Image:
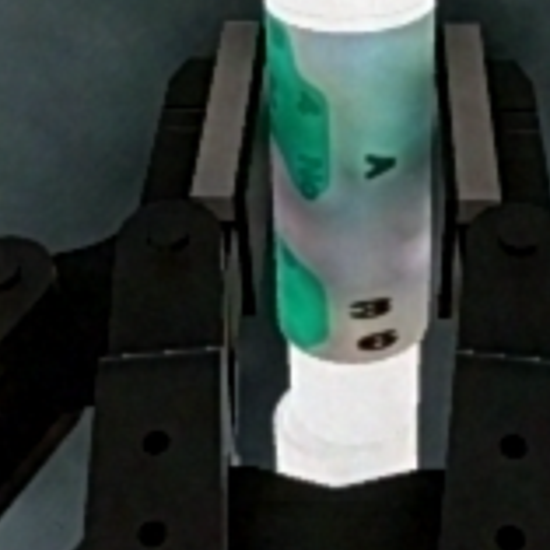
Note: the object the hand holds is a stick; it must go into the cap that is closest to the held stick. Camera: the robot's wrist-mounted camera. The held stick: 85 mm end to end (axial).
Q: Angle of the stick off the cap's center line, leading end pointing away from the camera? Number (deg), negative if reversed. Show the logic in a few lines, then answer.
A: Leading end at [354, 399]
50 mm back along its center line: [351, 126]
If it were straight, that would be at [343, 117]
The difference has a component of 9.0 px closer to the camera
At about 2.92 px/mm, that's 9.0 / 2.92 = 3.1 mm
Its rear end leans asin(3.1 / 50) = 4° that way, so its leading end points farther from the camera
Answer: 4
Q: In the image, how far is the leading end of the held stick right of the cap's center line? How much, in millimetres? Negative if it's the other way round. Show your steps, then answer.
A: Leading end at [354, 399], cap at [345, 413]
Gap along the axis ≈ 6.5 mm
Pushed straight in, it lands at [356, 432]
Its miss has a component of 10.1 px right
Scale that way ≈ 6.07 px/mm
Offset = 10.1 / 6.07 = 1.7 mm
Answer: 1.7
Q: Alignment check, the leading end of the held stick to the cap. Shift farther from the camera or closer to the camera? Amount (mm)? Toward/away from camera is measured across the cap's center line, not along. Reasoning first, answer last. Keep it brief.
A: Leading end at [354, 399], cap at [345, 413]
Gap along the axis ≈ 6.5 mm
Pushed straight in, it lands at [356, 432]
Its miss has a component of 19.1 px closer to the camera
Scale that way ≈ 3.96 px/mm
Offset = 19.1 / 3.96 = 4.8 mm
Answer: farther, 4.8 mm
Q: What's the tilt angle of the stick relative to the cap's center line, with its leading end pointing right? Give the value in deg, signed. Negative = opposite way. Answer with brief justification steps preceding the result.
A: Leading end at [354, 399]
50 mm back along its center line: [351, 126]
If it were straight, that would be at [343, 117]
The difference has a component of 7.2 px right
At about 6.93 px/mm, that's 7.2 / 6.93 = 1.0 mm
Its rear end leans asin(1.0 / 50) = 1° that way, so its leading end points left
Answer: -1
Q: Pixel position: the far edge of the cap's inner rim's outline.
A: [343, 375]
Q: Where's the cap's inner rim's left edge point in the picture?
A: [283, 416]
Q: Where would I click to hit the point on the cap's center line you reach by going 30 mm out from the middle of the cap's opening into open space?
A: [338, 258]
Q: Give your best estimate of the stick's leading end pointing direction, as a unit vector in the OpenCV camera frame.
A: [0.01, 0.90, 0.43]
